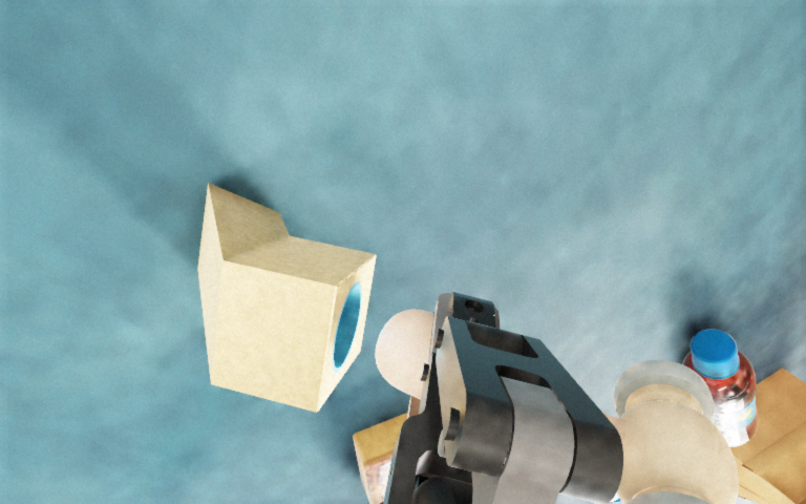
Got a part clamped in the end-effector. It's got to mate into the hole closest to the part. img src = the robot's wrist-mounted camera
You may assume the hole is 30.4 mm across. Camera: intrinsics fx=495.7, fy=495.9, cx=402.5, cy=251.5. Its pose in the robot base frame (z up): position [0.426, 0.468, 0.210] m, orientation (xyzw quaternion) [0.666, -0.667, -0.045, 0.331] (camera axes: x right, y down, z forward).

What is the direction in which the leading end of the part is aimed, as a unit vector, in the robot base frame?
[0.11, 0.71, -0.70]
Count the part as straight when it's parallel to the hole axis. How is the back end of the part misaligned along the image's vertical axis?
Tilted down
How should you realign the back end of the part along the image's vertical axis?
Tilt it up
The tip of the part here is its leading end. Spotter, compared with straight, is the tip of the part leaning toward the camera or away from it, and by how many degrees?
Away from the camera, 3°
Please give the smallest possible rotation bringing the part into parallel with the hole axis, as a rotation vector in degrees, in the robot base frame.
[9, 4, 5]
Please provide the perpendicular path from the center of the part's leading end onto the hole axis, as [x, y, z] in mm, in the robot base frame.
[1.7, 1.0, 1.4]
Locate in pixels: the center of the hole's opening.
(348, 326)
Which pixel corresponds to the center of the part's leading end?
(380, 335)
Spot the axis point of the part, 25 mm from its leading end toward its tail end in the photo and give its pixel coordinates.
(443, 363)
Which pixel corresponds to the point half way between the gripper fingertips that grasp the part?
(453, 352)
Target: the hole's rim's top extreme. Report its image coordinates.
(358, 286)
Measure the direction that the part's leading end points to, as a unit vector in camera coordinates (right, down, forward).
[-0.91, -0.36, 0.22]
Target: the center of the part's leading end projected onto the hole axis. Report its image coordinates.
(380, 334)
